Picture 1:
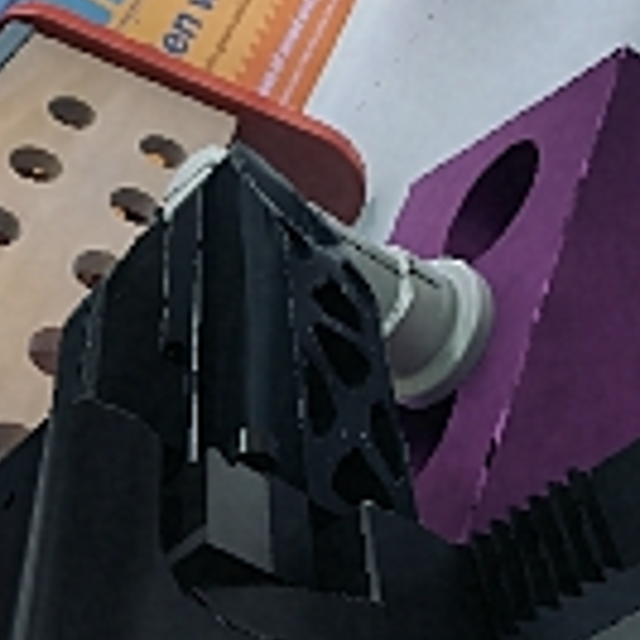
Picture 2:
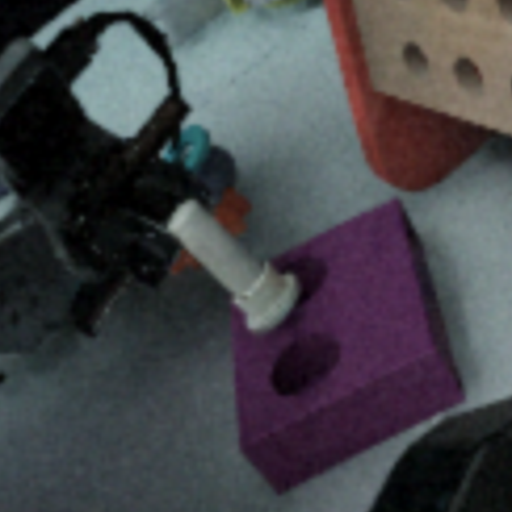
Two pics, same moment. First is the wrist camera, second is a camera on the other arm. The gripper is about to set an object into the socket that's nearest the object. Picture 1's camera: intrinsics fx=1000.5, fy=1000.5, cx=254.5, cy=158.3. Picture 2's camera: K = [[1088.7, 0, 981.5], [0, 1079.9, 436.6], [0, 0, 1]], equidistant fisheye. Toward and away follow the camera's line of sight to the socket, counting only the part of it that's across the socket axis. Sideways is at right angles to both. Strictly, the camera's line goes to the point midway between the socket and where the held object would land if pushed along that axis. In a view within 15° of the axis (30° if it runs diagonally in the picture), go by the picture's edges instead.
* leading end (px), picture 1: [440, 338]
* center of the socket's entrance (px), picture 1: [405, 427]
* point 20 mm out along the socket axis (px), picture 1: [313, 373]
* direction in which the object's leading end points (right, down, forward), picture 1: [0.76, 0.50, 0.41]
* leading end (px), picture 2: [278, 309]
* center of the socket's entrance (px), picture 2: [295, 283]
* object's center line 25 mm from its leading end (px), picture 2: [236, 269]
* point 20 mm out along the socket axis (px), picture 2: [273, 247]
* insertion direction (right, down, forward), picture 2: [0.03, 0.60, 0.80]
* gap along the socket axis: 3.0 mm
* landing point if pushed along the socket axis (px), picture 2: [282, 314]
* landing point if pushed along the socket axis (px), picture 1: [453, 346]
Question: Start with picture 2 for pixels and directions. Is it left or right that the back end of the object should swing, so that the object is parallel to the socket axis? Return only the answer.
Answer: right
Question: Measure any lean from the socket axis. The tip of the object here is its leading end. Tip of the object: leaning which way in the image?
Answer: Right
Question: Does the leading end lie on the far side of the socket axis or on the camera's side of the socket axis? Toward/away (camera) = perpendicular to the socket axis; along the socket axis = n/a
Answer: camera's side
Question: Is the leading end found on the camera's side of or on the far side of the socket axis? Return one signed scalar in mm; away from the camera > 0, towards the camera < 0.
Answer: -12.8
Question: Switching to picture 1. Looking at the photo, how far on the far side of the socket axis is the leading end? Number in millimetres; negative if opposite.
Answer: -1.0
